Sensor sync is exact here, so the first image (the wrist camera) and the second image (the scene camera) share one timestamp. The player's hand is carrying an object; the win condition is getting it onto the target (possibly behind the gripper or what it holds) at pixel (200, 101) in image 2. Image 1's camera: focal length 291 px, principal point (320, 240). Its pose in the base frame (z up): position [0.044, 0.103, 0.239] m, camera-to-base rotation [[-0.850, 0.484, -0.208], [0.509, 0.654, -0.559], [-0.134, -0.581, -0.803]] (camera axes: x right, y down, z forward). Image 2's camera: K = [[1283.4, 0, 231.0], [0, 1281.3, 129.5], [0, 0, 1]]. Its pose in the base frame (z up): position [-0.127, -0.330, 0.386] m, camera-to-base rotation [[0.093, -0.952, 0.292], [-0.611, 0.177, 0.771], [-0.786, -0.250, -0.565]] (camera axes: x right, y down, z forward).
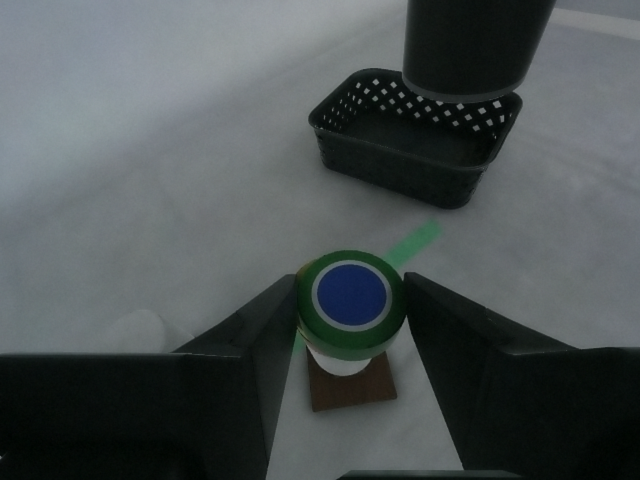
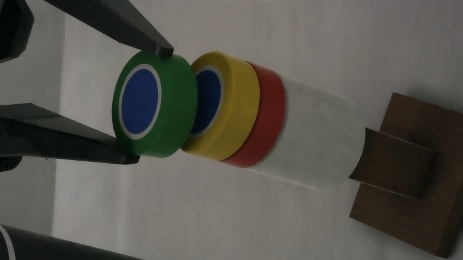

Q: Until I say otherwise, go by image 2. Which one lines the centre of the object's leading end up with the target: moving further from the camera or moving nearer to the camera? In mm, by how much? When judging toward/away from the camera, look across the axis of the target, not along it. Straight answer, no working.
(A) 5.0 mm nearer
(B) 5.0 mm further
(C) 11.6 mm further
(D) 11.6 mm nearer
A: D
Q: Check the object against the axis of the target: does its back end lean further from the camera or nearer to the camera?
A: Nearer
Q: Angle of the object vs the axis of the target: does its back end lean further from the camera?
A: No
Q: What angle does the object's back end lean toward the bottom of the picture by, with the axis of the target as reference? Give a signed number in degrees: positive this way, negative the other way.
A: 7
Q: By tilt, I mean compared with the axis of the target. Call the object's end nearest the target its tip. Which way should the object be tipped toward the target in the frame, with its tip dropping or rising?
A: dropping
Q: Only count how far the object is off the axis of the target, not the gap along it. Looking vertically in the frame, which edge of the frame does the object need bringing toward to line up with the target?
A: The top edge
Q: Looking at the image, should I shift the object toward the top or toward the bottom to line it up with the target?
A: Shift it toward the top of the image.
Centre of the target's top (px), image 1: (331, 292)
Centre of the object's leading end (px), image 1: (349, 309)
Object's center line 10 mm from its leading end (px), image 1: (351, 296)
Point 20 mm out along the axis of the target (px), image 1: (326, 270)
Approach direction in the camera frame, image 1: [0.13, 0.58, 0.80]
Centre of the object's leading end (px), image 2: (167, 106)
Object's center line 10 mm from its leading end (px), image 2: (146, 102)
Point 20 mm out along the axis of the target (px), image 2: (157, 87)
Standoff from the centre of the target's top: 6.2 mm
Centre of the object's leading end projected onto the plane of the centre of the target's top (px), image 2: (180, 110)
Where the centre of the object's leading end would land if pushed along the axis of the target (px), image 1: (350, 315)
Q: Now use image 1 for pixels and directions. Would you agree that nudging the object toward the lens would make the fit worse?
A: Yes
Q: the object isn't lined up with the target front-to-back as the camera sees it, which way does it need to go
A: back, away from the camera
